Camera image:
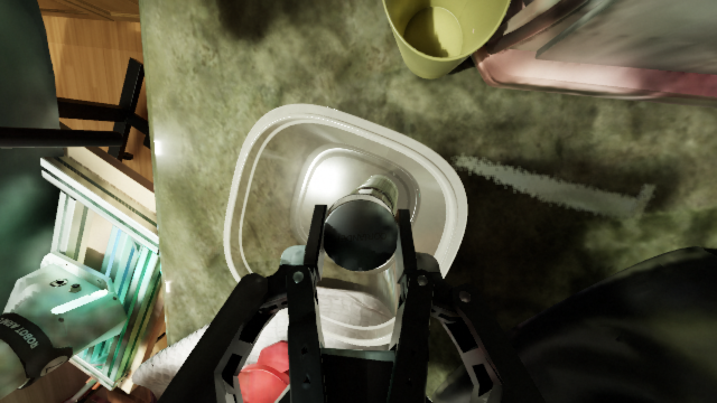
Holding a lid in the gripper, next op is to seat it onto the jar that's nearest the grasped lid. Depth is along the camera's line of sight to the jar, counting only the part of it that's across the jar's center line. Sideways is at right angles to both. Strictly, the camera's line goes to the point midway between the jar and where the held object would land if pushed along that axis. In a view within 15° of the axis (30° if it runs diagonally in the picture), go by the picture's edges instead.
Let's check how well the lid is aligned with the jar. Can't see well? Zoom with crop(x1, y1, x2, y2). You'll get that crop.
crop(300, 170, 430, 300)
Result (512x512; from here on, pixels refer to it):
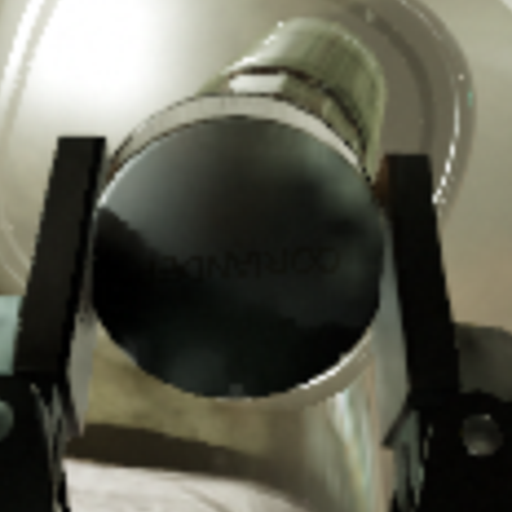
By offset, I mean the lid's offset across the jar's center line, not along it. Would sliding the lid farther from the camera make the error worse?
No
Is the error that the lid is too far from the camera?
No
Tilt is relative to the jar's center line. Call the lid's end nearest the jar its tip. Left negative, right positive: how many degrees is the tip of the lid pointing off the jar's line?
-10.0°
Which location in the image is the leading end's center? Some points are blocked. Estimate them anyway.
(235, 228)
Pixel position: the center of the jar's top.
(259, 179)
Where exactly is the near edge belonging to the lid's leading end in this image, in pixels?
(303, 104)
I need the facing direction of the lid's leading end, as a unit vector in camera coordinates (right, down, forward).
[0.00, -0.24, 0.97]
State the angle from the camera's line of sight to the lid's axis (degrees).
20.2°
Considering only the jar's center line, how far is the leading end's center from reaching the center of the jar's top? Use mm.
Unclear from this far: roughly 22 to 41 mm. A closer look would help.
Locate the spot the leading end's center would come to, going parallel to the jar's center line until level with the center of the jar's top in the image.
(268, 169)
